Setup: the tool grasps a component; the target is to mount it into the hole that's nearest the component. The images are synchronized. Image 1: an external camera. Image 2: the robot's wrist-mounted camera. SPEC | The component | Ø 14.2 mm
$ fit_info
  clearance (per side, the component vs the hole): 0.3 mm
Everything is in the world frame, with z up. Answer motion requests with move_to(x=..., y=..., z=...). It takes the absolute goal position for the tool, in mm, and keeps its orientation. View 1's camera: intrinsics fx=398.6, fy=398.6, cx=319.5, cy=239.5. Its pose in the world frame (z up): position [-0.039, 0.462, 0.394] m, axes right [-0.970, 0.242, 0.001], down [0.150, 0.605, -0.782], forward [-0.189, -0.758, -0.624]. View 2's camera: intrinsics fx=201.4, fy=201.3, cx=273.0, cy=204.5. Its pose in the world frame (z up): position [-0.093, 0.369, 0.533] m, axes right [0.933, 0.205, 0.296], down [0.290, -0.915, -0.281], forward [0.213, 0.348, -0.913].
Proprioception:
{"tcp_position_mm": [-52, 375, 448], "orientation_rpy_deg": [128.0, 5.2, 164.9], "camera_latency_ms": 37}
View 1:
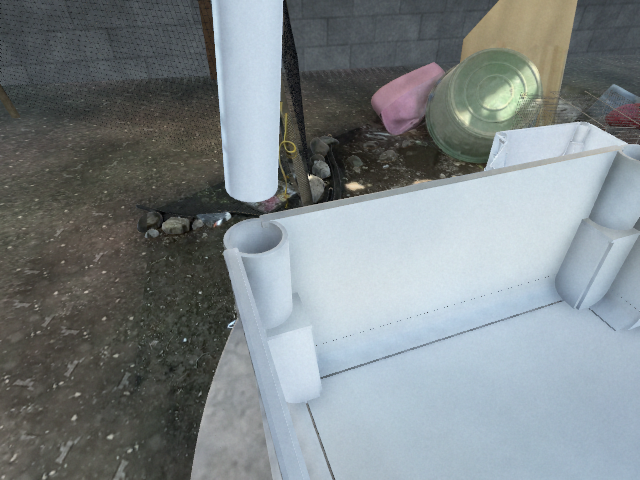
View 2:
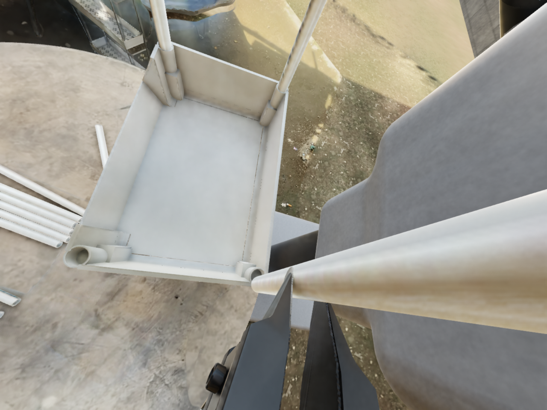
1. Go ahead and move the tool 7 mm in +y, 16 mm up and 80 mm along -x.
move_to(x=-132, y=382, z=464)
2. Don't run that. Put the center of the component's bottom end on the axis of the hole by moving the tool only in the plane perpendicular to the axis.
move_to(x=-51, y=381, z=448)
